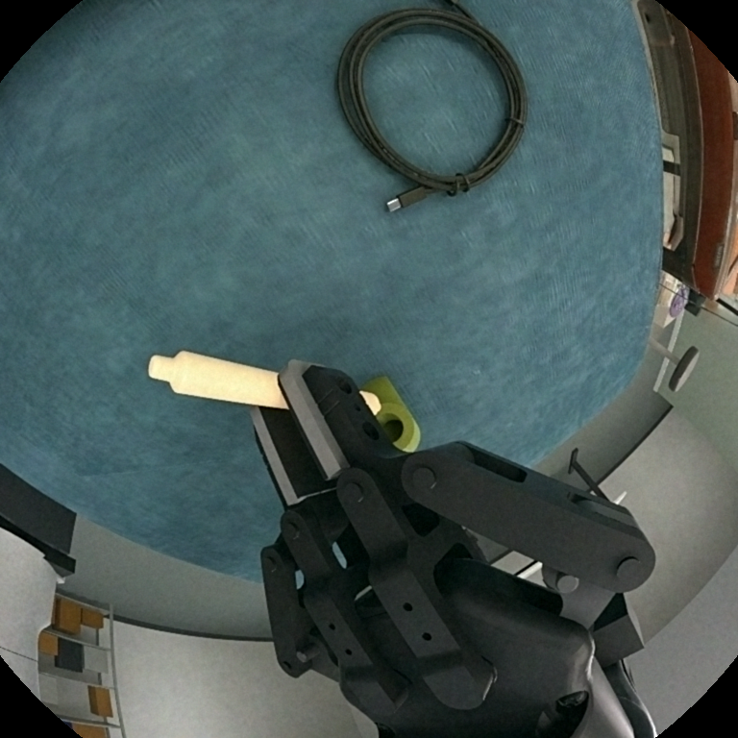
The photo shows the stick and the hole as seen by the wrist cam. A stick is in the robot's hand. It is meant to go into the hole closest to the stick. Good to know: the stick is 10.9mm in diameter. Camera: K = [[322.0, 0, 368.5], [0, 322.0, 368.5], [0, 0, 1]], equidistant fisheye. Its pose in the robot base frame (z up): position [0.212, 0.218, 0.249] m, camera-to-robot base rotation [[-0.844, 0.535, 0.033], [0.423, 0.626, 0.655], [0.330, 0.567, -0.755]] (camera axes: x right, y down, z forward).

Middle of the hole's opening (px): x=388, y=428
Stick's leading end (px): x=377, y=406
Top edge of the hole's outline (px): x=387, y=413
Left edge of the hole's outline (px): x=372, y=428
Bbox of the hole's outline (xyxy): [372, 413, 403, 443]
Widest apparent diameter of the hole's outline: 31 px
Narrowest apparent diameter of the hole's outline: 30 px
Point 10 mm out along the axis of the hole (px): x=384, y=425
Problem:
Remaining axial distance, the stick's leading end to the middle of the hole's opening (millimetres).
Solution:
Can't tell exactly from nearly end-on: roughly 13 to 30 mm. A side view would settle it.
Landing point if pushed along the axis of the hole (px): x=384, y=413
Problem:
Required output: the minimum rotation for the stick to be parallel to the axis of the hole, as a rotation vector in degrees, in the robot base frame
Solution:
[-8, -10, -19]
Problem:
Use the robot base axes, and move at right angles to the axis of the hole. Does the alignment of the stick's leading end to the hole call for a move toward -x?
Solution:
No
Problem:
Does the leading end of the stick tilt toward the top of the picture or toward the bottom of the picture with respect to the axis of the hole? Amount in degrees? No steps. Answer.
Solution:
4° up
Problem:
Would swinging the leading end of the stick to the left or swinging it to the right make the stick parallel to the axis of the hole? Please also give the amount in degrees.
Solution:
23° left
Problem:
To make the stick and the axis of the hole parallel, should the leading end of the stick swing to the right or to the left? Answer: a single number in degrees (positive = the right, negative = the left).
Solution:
-23
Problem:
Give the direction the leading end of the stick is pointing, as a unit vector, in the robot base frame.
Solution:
[-0.37, 0.88, -0.30]
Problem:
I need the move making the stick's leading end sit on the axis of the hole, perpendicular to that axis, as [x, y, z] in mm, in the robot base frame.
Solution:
[2.3, 3.5, 6.8]
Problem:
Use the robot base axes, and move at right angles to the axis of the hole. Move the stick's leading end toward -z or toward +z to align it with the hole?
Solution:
+z
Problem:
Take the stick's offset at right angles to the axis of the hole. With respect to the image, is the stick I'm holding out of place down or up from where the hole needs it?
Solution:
up
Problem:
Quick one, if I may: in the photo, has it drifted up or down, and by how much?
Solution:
Up, 8 mm
